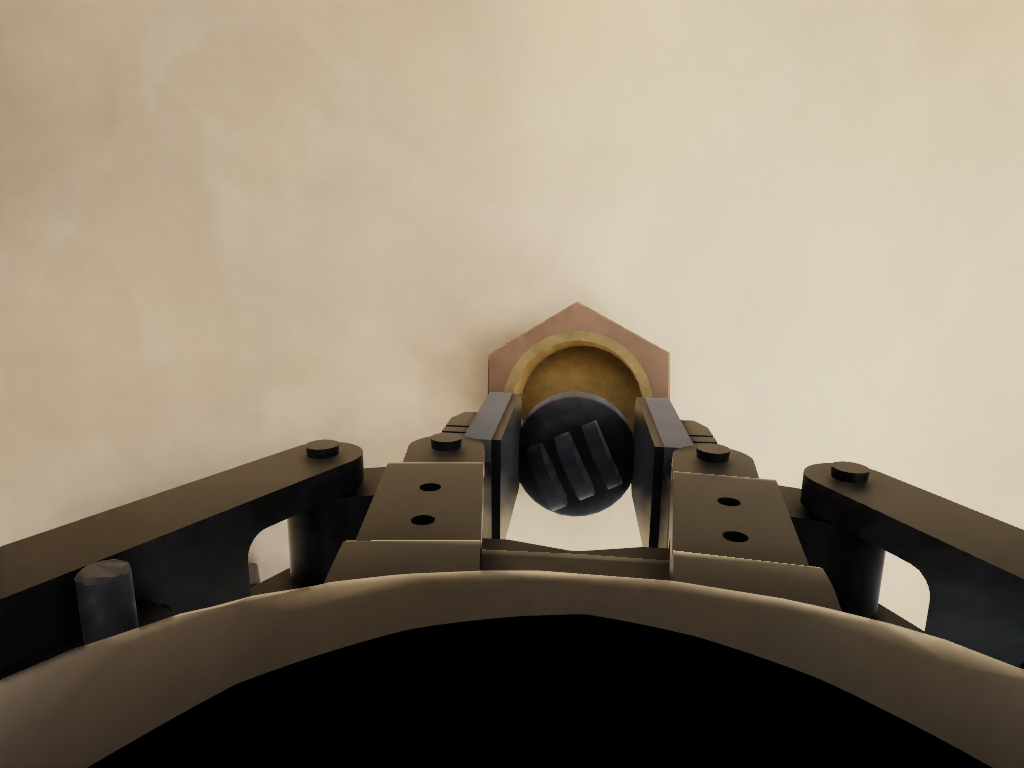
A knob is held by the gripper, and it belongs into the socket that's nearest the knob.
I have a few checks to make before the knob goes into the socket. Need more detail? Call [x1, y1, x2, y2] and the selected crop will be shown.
[400, 230, 790, 620]
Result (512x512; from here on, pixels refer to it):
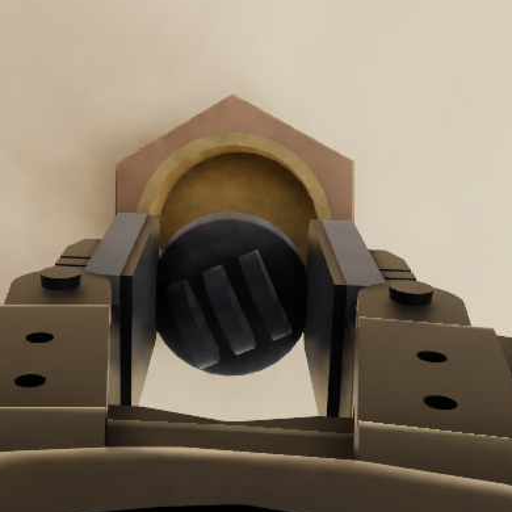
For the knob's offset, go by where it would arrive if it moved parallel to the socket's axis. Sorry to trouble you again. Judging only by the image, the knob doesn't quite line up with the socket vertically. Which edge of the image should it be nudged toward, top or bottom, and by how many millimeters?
Top, 9.8 mm
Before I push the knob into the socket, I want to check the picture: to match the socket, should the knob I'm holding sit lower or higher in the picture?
higher
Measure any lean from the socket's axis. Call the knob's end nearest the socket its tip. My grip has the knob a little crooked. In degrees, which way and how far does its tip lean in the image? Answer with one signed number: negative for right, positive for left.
5°
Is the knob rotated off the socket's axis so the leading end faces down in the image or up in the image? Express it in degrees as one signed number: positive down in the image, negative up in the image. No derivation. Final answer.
-12
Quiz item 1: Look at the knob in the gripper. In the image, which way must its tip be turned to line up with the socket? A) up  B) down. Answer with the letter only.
B
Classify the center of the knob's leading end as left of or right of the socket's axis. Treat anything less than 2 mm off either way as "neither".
neither
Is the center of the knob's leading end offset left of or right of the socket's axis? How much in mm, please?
0.0 mm
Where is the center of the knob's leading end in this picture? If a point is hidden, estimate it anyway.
(229, 286)
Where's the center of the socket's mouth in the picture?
(231, 230)
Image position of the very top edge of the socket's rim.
(231, 144)
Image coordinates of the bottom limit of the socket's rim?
(231, 317)
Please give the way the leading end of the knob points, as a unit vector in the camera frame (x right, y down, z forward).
[0.10, -0.17, 0.98]
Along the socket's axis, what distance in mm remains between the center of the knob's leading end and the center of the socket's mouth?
Unclear from nearly end-on: about 0 to 15 mm. A side view would help.
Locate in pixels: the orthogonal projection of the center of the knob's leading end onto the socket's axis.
(229, 230)
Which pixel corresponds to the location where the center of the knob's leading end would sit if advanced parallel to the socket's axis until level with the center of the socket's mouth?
(232, 285)
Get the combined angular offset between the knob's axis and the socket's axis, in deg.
13°
